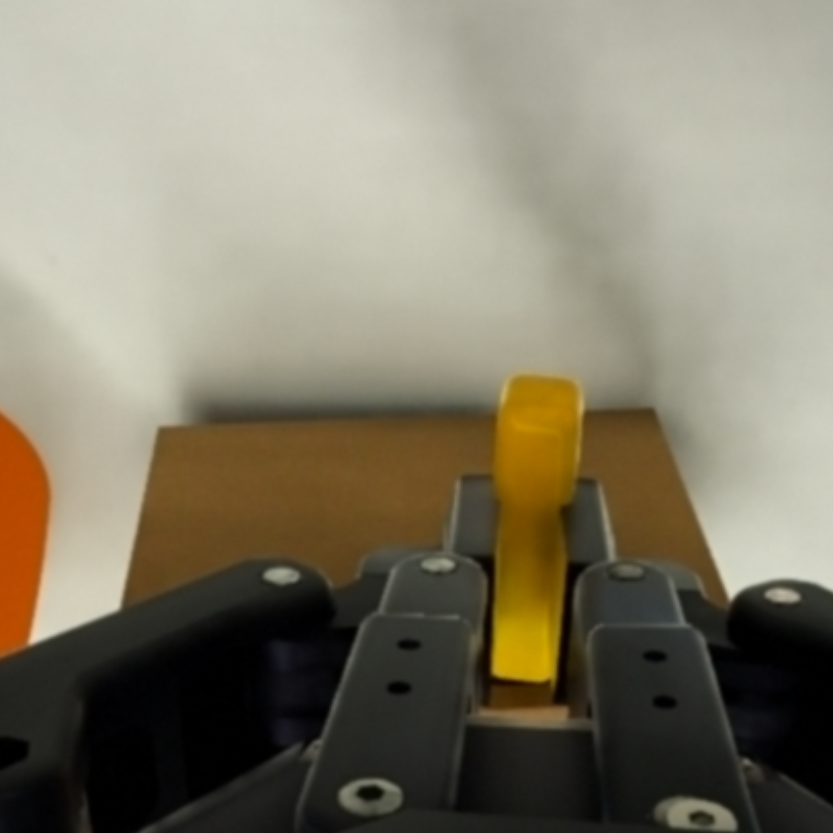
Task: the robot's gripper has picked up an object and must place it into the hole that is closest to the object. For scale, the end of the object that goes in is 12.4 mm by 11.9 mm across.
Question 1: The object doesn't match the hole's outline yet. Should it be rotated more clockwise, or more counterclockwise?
It should be rotated more counterclockwise.
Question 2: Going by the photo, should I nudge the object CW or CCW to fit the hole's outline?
Nudge it 13° CCW.
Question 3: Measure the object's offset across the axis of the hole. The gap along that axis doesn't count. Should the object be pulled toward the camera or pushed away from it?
pushed
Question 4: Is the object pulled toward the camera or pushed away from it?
pulled
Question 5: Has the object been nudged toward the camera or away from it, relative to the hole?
Toward it
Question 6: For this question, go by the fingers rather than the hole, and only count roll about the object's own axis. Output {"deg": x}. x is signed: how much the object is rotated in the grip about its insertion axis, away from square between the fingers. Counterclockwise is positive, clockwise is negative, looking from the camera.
{"deg": -5}
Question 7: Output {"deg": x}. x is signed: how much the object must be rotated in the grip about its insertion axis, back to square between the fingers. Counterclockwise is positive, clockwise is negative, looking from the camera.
{"deg": 5}
